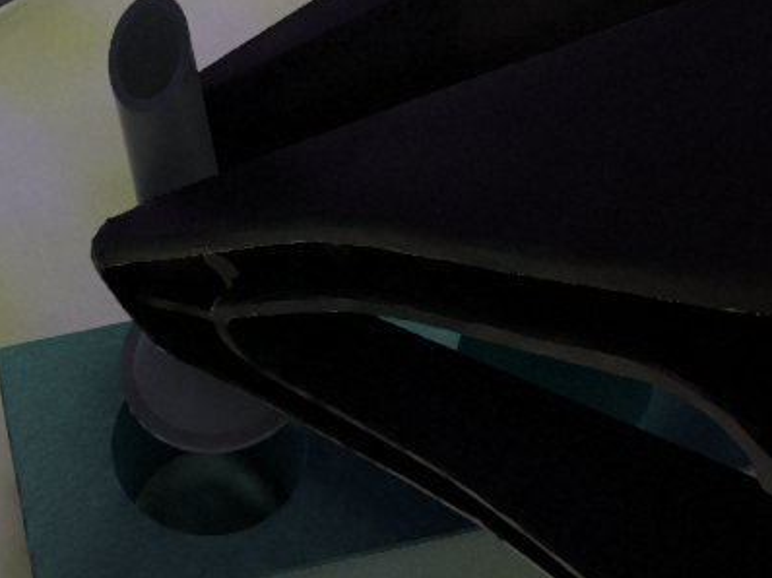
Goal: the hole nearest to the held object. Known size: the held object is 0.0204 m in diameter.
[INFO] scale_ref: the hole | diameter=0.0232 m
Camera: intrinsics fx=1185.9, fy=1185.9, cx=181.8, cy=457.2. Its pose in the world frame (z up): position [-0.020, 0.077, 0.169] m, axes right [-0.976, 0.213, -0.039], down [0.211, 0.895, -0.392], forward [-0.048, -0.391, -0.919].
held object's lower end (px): (215, 365)
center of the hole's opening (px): (209, 442)
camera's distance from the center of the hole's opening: 14.0 cm
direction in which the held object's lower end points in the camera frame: [0.13, 0.41, 0.90]
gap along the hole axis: 1.69 cm
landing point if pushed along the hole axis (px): (217, 431)
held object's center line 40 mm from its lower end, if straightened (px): (208, 116)
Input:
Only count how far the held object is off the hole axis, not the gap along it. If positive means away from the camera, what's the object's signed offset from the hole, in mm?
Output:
+1.4 mm
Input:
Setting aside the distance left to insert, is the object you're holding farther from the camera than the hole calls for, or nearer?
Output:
Farther
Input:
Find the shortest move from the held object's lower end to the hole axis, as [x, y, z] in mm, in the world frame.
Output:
[1.3, 1.2, 0.0]
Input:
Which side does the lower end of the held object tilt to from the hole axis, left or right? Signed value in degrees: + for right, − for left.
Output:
5
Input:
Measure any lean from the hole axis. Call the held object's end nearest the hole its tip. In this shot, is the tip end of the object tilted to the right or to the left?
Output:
It's tilted to the right.
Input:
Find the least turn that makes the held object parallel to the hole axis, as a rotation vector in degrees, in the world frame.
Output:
[-3, -5, 0]
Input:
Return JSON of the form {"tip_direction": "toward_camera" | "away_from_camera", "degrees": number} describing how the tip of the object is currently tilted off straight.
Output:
{"tip_direction": "toward_camera", "degrees": 2}
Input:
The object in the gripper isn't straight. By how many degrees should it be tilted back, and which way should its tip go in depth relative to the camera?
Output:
2°, tip away from the camera
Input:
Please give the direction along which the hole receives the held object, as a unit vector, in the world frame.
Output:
[0.00, 0.00, -1.00]
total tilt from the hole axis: 5°
